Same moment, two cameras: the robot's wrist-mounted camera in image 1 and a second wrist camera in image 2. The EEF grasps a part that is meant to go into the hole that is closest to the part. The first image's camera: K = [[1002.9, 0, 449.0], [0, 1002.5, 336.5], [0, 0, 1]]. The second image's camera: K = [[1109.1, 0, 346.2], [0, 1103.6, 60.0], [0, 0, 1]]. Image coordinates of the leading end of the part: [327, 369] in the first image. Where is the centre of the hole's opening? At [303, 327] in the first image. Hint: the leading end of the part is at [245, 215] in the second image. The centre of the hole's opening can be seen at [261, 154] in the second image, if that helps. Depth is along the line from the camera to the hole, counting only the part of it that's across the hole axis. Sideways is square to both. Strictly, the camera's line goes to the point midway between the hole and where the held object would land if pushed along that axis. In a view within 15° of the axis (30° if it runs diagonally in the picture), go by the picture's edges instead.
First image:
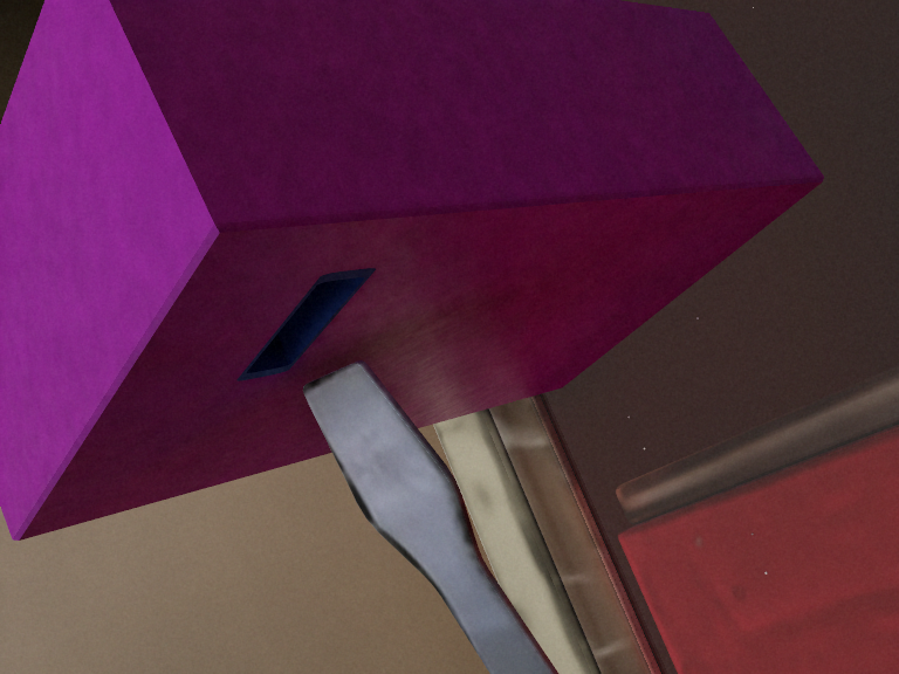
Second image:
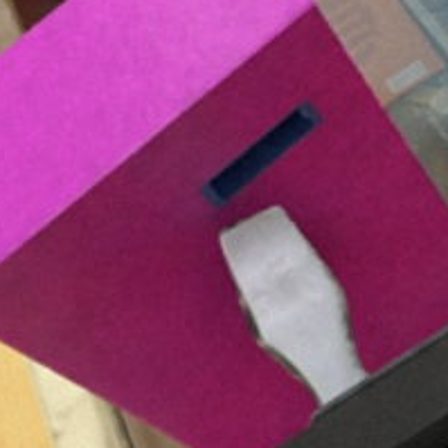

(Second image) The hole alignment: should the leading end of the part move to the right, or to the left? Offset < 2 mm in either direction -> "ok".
right
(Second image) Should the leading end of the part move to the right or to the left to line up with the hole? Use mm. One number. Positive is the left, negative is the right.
-7.3
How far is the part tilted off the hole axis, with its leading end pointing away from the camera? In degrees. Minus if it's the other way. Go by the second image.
-16
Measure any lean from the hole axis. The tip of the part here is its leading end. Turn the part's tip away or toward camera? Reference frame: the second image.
away
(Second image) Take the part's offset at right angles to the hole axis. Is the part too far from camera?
Yes
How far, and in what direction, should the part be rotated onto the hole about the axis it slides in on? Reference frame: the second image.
6 degrees counterclockwise
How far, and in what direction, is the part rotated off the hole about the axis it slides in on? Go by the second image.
6 degrees clockwise
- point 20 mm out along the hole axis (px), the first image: [390, 506]
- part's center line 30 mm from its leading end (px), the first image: [477, 600]
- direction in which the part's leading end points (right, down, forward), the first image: [-0.55, -0.84, 0.00]
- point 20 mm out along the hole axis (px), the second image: [336, 246]
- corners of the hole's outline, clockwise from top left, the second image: [206, 184], [300, 106], [315, 125], [223, 201]
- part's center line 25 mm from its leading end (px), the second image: [330, 364]
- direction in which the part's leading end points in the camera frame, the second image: [-0.50, -0.77, 0.40]
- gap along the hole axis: 1.8 mm
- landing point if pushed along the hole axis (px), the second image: [239, 208]
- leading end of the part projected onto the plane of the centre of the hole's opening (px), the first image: [320, 355]
